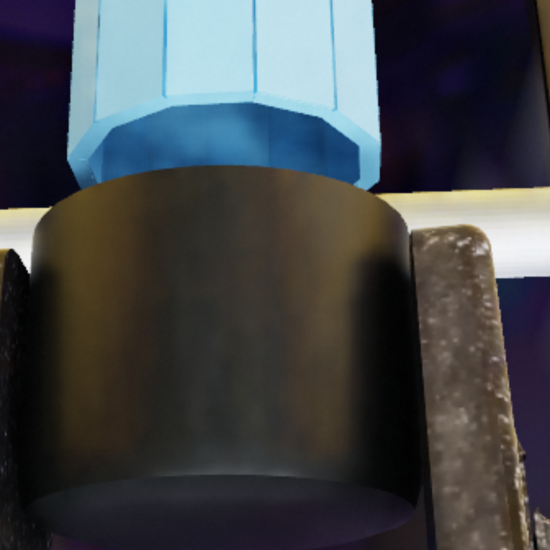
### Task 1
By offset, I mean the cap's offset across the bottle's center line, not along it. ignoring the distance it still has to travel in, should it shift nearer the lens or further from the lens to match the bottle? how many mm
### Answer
nearer the lens, 1.6 mm
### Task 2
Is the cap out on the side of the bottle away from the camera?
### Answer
Yes
